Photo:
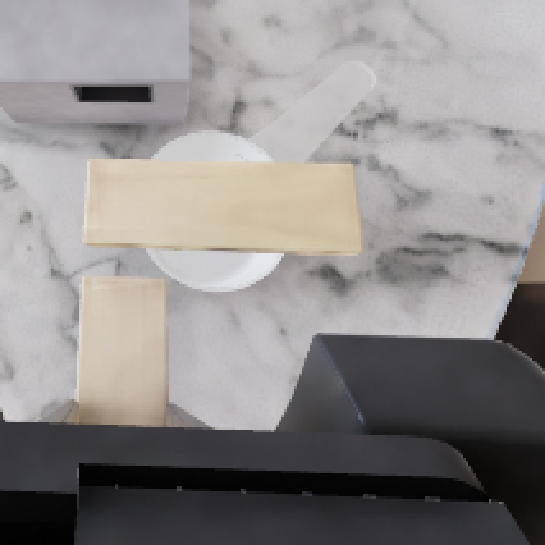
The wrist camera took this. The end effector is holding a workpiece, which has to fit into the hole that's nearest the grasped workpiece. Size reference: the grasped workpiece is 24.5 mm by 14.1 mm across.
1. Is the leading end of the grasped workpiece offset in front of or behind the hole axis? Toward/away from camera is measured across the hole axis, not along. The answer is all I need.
In front
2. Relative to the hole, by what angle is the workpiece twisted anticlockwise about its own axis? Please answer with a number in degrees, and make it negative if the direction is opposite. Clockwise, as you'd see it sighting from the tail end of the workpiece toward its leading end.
-5
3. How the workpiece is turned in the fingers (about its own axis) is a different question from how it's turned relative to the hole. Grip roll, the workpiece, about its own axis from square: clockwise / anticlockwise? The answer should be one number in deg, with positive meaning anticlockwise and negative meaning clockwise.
1
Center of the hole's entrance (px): (113, 94)
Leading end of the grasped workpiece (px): (124, 278)
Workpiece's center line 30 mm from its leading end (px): (121, 391)
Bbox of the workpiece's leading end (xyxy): [81, 275, 167, 280]
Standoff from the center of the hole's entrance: 63.2 mm
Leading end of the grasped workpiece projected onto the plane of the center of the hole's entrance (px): (130, 80)
